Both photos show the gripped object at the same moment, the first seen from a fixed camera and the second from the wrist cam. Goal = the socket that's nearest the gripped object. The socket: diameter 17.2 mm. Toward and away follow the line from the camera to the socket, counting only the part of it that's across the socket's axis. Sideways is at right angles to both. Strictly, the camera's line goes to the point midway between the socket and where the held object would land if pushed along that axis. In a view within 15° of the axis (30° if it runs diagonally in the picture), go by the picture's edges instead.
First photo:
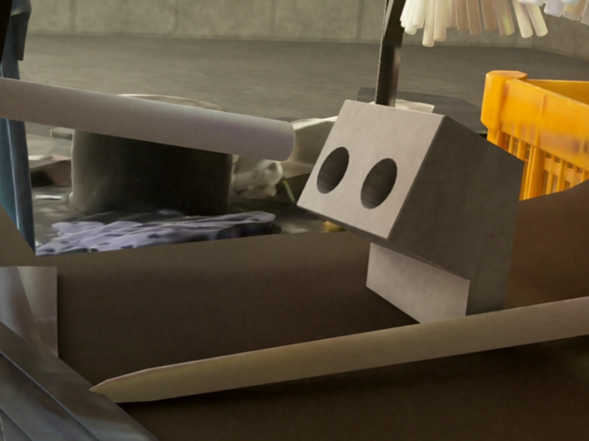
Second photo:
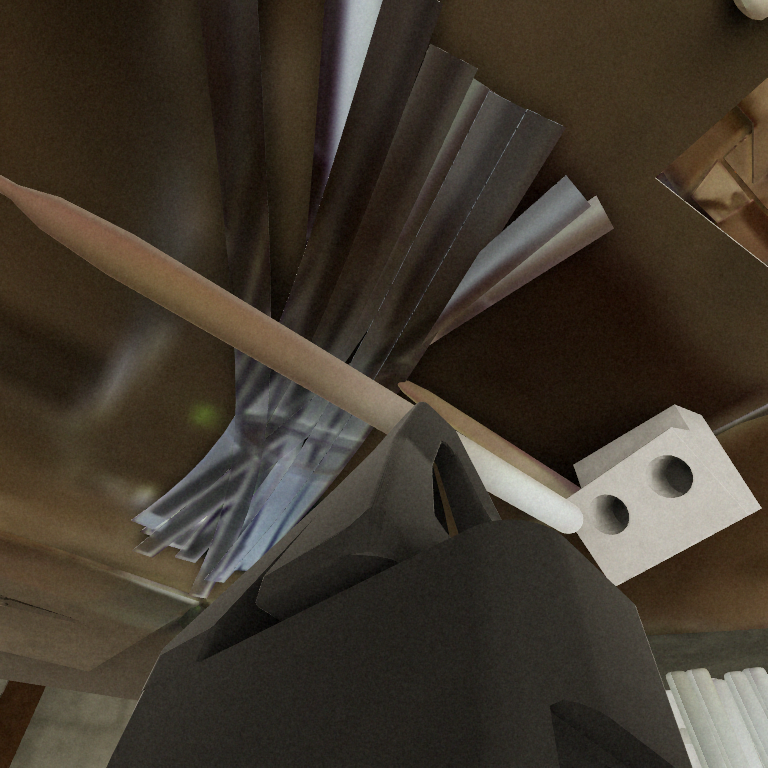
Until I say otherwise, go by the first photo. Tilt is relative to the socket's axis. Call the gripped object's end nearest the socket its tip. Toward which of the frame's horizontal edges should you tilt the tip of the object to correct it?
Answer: Toward the bottom edge

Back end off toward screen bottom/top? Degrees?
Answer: Toward screen bottom, 18°

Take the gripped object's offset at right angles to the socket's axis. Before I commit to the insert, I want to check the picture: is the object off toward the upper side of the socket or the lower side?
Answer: It's off toward the lower side in the picture.

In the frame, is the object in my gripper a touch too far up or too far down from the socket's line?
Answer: down

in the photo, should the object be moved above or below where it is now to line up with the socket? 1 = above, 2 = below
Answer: 1

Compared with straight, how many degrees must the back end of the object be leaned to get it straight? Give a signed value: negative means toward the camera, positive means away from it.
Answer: -8°

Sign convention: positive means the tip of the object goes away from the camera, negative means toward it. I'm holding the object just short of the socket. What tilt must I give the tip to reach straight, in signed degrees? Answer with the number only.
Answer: 8

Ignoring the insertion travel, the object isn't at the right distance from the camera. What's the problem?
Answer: It's too close to the camera.
